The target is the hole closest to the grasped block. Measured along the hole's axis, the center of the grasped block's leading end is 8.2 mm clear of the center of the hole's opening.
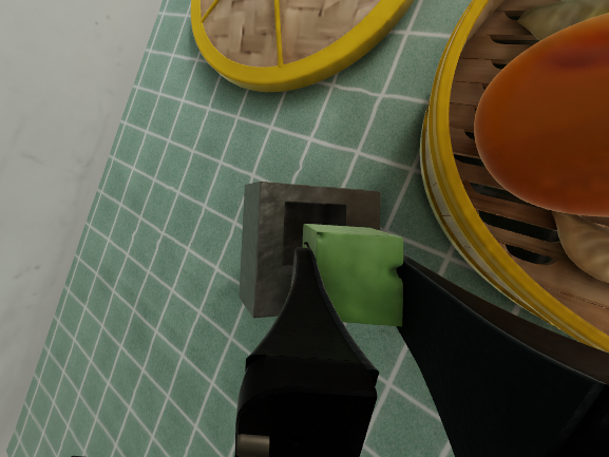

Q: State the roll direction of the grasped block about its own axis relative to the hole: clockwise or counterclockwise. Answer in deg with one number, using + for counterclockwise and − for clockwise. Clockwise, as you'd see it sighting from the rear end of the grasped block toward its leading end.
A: 0
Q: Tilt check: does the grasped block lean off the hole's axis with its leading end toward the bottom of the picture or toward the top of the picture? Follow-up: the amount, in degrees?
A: 6 deg up
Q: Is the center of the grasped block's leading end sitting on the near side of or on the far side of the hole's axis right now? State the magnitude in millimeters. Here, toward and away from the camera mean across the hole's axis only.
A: 8.8 mm to the far side
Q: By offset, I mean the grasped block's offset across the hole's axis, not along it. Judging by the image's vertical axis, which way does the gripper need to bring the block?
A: Up
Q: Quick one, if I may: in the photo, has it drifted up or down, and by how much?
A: Down, 7.5 mm
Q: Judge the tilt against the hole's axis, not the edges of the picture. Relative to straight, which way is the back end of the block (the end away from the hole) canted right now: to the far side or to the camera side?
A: Camera side
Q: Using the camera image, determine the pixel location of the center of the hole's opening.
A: (316, 238)
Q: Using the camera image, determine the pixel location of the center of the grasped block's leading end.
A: (335, 259)
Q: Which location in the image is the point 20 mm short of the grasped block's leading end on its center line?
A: (350, 270)
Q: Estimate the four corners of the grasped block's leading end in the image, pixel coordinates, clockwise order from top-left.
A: (303, 223), (370, 227), (368, 296), (299, 292)
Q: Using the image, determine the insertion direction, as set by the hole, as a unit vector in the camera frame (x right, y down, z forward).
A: [-0.29, 0.05, 0.96]
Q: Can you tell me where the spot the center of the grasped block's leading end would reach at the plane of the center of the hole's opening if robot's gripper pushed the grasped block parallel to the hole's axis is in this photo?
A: (326, 256)
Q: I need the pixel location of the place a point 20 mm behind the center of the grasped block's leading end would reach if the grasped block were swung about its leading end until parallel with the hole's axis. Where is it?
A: (363, 269)
